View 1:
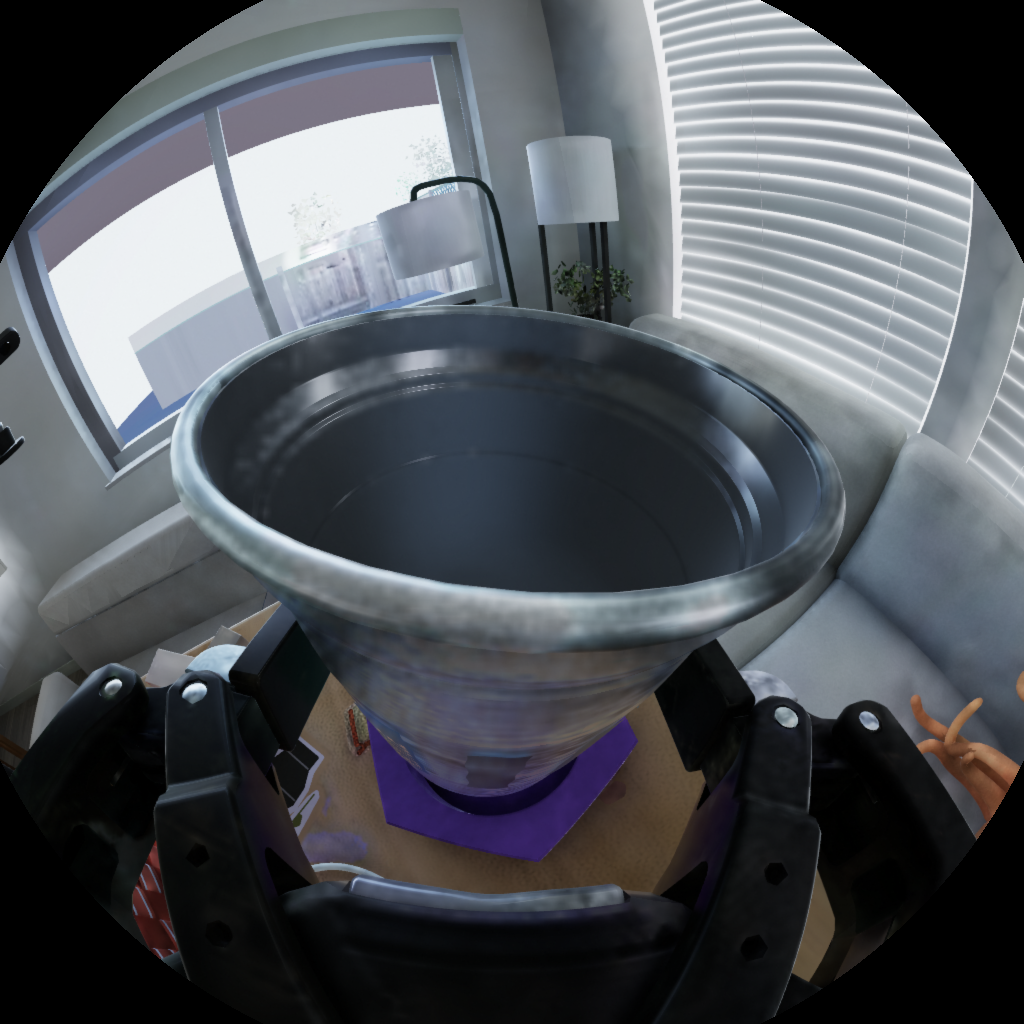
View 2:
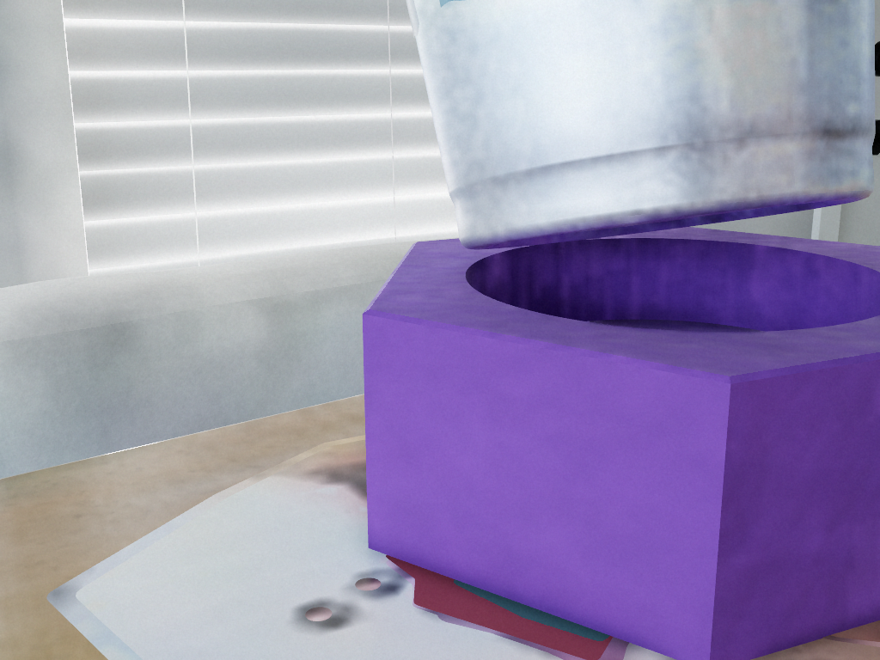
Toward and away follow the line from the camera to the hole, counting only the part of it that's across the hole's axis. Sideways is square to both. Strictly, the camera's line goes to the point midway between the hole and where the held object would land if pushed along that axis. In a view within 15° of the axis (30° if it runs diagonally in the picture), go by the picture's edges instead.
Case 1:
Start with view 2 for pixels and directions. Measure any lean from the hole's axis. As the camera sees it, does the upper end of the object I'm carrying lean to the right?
No

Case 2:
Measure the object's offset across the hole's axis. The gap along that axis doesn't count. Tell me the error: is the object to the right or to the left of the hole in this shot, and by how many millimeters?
To the left, 3 millimeters

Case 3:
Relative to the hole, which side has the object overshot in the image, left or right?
Left

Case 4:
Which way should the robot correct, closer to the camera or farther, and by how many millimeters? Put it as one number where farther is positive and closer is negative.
+1 mm

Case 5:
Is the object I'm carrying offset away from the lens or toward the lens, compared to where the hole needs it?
It's offset toward the lens.

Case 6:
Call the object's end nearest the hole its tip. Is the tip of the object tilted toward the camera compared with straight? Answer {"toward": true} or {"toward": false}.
{"toward": true}

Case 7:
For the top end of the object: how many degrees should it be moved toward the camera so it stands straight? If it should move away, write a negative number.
+11°

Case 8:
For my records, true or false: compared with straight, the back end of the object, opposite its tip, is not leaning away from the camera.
False
